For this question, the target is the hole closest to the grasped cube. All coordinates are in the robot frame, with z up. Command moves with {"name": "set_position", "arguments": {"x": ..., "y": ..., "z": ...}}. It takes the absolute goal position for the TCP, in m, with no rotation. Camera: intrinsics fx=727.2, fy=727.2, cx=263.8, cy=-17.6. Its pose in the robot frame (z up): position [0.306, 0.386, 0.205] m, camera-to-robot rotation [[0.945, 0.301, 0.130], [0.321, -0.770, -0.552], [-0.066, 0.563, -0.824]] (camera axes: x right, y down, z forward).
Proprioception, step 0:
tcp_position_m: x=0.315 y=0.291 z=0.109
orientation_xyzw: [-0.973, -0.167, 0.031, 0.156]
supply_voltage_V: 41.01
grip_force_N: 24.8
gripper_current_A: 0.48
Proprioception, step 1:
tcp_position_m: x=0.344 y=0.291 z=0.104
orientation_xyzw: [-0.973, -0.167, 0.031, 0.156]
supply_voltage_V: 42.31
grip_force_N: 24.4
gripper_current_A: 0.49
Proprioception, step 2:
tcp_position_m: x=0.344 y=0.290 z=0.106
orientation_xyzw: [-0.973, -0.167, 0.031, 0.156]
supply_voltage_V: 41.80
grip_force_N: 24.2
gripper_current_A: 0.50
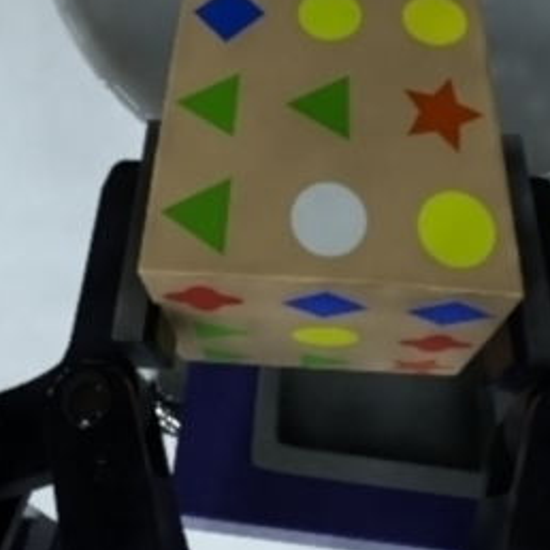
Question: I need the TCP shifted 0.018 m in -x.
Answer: {"name": "set_position", "arguments": {"x": 0.326, "y": 0.290, "z": 0.106}}

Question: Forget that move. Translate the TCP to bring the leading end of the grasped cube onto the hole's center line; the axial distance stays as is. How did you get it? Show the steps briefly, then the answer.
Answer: Now at x=0.344 y=0.290 z=0.106
Move by x=0.027 y=0.006 z=0.001
x: 0.344 + 0.027 = 0.371
y: 0.290 + 0.006 = 0.296
z: 0.106 + 0.001 = 0.107
Answer: {"name": "set_position", "arguments": {"x": 0.371, "y": 0.296, "z": 0.107}}

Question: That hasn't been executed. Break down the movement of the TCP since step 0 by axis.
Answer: x=0.029 y=-0.001 z=-0.003
